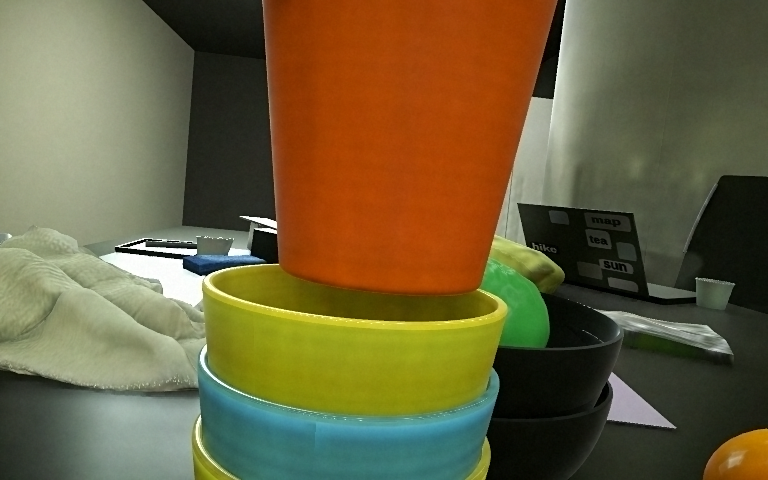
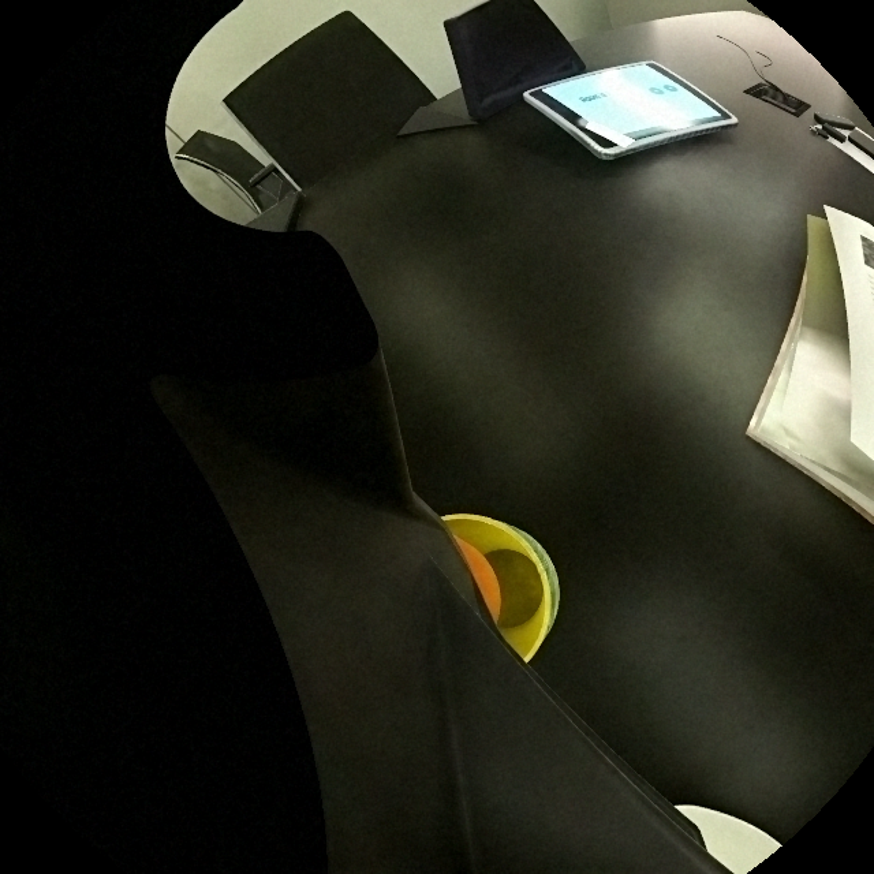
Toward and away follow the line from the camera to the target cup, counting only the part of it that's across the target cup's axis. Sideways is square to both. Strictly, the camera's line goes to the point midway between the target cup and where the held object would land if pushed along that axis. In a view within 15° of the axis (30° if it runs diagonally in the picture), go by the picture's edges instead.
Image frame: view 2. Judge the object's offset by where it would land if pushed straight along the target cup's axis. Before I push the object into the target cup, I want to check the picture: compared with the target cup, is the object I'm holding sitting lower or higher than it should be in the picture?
higher
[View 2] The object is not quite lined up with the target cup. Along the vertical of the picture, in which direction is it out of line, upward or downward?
Upward
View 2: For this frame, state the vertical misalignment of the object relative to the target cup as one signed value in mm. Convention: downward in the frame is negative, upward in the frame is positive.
+4 mm
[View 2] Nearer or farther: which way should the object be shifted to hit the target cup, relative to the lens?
Nearer
